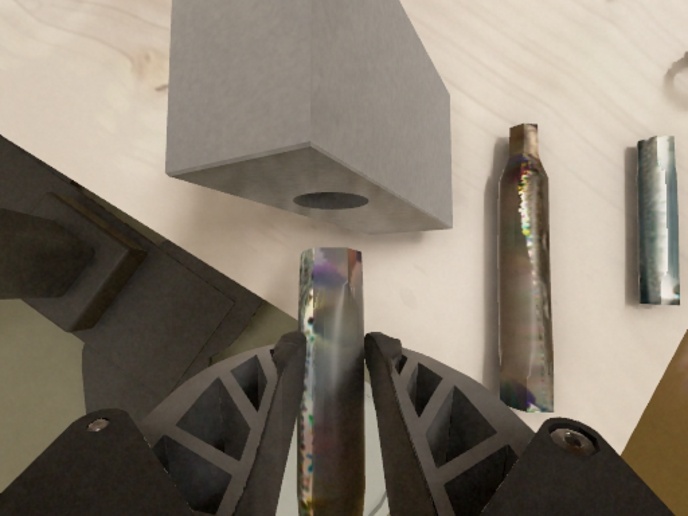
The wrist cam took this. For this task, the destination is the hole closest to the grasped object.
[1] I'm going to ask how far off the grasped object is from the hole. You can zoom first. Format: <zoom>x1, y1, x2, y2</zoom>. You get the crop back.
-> <zoom>120, 106, 530, 516</zoom>
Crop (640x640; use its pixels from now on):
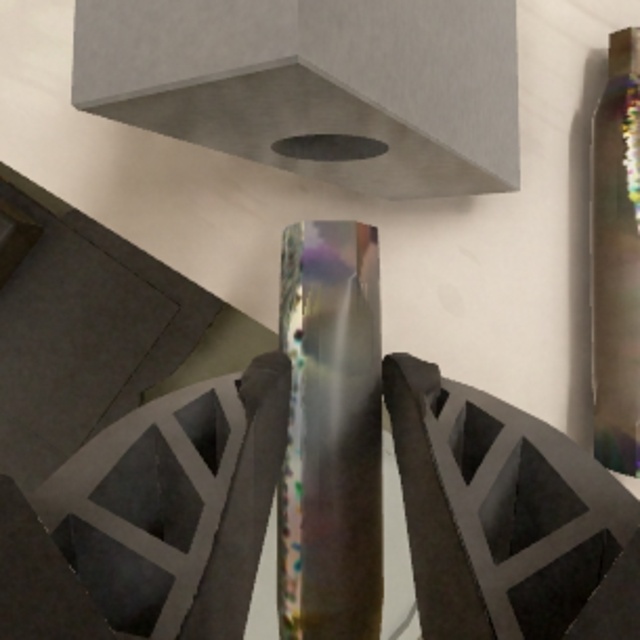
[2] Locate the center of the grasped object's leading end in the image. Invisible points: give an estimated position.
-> [330, 227]
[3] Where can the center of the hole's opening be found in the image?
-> [330, 149]
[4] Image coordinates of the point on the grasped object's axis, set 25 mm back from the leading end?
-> [330, 360]
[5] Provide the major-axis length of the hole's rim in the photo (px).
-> 118
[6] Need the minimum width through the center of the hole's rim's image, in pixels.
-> 27
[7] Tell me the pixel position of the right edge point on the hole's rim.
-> [389, 149]
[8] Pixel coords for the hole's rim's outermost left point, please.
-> [270, 148]
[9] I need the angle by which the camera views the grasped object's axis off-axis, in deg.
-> 82
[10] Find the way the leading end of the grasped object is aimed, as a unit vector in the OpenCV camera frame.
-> [-0.01, -0.99, 0.13]
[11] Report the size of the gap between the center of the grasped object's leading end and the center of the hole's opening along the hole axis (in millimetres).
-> 13.9
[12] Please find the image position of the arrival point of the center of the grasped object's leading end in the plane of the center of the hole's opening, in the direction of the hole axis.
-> [330, 155]
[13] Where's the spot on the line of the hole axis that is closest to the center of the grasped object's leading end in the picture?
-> [330, 224]
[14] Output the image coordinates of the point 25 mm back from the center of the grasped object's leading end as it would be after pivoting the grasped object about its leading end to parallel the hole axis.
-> [330, 359]
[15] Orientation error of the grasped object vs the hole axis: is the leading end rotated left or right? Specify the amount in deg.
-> 0°
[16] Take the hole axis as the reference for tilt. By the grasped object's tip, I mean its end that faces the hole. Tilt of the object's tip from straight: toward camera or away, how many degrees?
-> Away, 3°
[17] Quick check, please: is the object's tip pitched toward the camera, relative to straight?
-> No
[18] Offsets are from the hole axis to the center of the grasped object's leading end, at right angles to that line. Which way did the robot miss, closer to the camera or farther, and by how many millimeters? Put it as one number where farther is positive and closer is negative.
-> +5.6 mm
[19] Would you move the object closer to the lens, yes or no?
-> Yes
